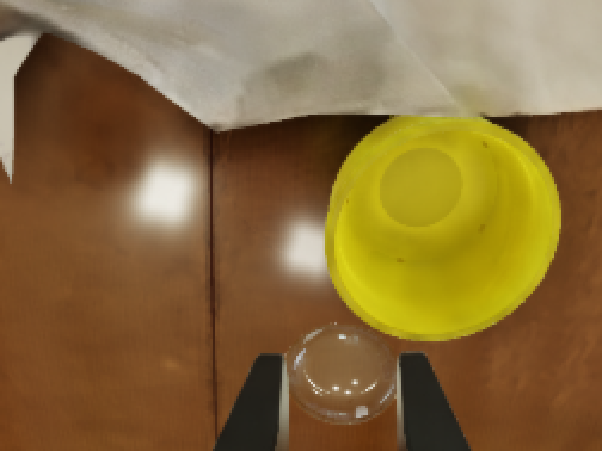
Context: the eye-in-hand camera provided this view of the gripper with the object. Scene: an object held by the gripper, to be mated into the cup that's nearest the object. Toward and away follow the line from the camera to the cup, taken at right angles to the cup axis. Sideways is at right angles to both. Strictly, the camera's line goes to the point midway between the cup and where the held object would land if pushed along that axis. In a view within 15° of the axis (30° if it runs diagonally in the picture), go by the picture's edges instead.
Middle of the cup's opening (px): [447, 238]
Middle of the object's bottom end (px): [341, 365]
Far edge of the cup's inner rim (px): [476, 326]
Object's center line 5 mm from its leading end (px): [343, 383]
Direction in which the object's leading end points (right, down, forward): [-0.05, -0.43, 0.90]
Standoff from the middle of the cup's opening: 63 mm
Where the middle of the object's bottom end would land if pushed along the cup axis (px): [312, 213]
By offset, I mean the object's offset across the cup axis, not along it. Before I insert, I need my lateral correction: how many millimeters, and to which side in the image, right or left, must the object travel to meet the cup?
28 mm, right
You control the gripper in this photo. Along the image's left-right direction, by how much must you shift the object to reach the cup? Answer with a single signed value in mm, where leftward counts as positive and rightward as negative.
-28 mm
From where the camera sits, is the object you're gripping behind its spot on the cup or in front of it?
In front
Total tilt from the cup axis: 3°
